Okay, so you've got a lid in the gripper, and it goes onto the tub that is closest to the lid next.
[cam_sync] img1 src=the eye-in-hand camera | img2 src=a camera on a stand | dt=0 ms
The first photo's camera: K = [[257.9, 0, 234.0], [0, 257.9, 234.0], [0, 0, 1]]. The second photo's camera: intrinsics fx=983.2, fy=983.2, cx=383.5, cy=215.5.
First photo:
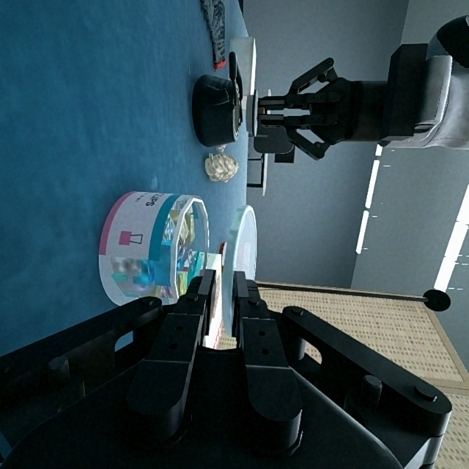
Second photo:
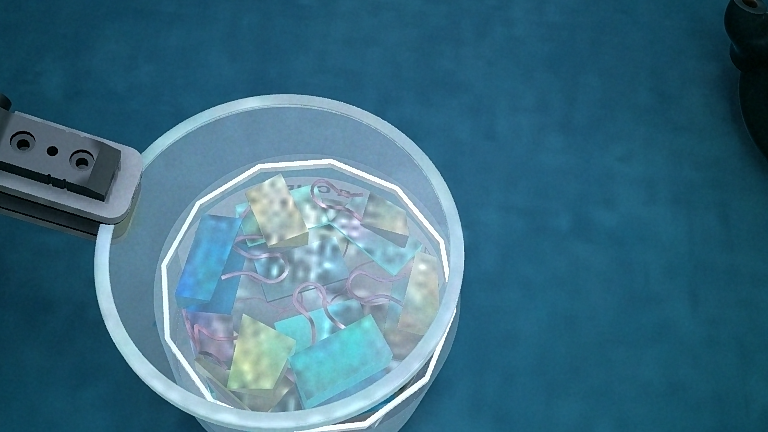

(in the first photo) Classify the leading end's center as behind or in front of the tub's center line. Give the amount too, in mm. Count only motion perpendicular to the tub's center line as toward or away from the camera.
5 mm in front
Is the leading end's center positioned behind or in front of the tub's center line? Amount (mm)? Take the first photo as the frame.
5 mm in front
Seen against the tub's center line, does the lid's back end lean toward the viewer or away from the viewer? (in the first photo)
Toward
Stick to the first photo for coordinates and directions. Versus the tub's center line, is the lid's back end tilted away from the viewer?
No
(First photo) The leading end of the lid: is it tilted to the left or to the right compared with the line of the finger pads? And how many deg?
Hard to tell from this view: somewhere between 91 degrees left and 60 degrees left. I'd look again from closer, or from another side.
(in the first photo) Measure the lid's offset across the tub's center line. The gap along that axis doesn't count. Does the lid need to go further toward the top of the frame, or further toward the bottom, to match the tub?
Further toward the top
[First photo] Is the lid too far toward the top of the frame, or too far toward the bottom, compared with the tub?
Too far toward the bottom
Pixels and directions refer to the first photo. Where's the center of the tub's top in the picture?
[195, 255]
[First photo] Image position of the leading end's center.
[239, 269]
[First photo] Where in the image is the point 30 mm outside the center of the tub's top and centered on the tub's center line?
[230, 258]
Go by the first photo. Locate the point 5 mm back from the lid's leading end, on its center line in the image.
[245, 269]
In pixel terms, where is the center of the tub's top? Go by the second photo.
[308, 290]
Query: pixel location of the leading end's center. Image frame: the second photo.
[281, 254]
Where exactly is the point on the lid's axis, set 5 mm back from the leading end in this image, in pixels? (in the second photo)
[280, 246]
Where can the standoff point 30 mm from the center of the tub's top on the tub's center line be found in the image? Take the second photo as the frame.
[312, 253]
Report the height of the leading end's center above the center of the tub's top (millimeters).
39
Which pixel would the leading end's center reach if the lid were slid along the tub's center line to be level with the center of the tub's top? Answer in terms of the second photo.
[280, 301]
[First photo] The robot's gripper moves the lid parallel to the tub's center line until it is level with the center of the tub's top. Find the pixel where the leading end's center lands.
[192, 265]
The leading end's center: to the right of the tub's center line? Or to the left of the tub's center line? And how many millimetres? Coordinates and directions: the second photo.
9 mm left
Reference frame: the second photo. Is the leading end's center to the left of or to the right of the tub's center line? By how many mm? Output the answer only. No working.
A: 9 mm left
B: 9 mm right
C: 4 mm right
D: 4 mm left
A
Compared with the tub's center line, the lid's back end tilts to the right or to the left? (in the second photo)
Left
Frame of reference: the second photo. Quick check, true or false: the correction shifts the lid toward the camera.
False
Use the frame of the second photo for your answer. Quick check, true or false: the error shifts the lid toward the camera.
True
